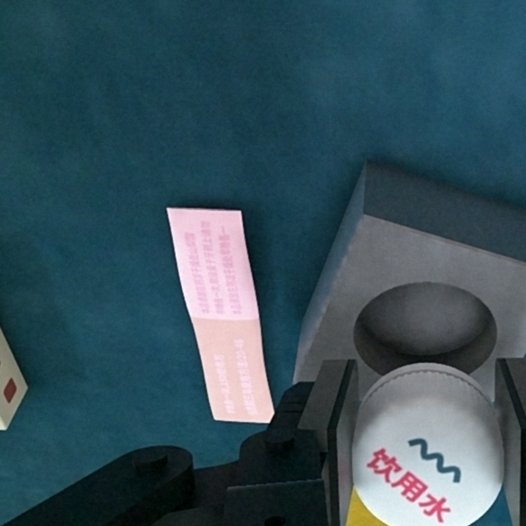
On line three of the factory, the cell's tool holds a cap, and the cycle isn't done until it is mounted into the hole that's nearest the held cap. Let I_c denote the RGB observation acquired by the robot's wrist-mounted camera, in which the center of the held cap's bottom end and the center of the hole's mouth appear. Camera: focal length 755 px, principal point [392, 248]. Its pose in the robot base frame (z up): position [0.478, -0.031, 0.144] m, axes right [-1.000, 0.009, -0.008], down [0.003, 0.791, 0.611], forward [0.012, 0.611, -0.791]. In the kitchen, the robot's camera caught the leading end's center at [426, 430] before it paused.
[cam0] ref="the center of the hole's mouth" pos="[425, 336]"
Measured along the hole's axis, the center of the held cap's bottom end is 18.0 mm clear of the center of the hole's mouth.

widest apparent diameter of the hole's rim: 143 px
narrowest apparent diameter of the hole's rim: 103 px
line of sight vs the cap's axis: 25.6°

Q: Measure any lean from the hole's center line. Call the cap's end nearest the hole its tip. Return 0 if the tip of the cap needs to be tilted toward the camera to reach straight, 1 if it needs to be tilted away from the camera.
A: 0

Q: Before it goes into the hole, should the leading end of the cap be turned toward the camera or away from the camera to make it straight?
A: toward

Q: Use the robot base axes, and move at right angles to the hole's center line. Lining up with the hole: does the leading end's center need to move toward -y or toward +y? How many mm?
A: -y, 10 mm
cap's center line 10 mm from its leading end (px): [427, 452]
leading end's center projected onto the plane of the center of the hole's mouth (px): [424, 368]
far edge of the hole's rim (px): [426, 385]

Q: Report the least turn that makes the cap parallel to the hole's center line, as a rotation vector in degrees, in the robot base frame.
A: [-26, -2, 0]
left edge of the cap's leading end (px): [355, 432]

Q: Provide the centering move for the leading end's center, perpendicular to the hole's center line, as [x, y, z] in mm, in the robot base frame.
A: [0.1, -10.3, 0.0]

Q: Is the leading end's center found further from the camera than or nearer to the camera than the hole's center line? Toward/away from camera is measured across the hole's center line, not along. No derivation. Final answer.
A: further
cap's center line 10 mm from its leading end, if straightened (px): [428, 469]
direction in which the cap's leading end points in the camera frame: [0.04, -0.21, 0.98]
